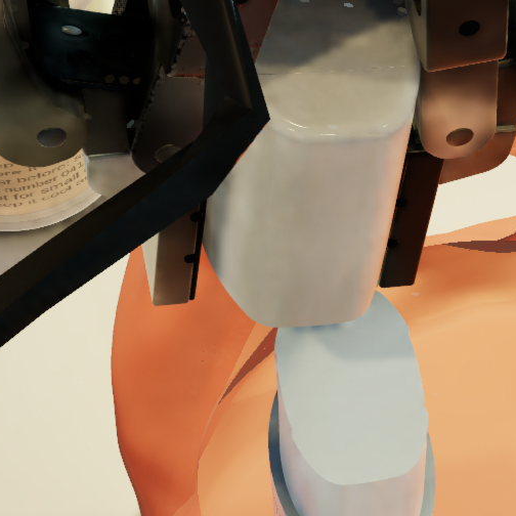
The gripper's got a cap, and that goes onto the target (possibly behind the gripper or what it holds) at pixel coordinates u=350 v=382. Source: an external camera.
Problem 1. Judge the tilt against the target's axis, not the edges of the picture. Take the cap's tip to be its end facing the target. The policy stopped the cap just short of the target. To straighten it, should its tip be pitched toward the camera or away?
Its tip should be pitched away from the camera.
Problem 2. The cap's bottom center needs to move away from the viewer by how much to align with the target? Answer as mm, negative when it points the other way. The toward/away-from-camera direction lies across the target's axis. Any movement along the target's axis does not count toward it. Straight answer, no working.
-12.4
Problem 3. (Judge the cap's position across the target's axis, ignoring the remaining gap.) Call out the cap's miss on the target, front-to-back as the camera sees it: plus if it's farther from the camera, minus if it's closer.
+12.4 mm
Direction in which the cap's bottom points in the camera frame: [-0.10, 0.55, 0.83]
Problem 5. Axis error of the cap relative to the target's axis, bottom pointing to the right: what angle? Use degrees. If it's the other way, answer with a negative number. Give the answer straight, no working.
-7.4
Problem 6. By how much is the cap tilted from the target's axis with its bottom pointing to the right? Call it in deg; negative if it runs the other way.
-7.4
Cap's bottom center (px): (287, 217)
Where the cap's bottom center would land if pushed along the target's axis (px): (294, 323)
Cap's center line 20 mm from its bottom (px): (299, 133)
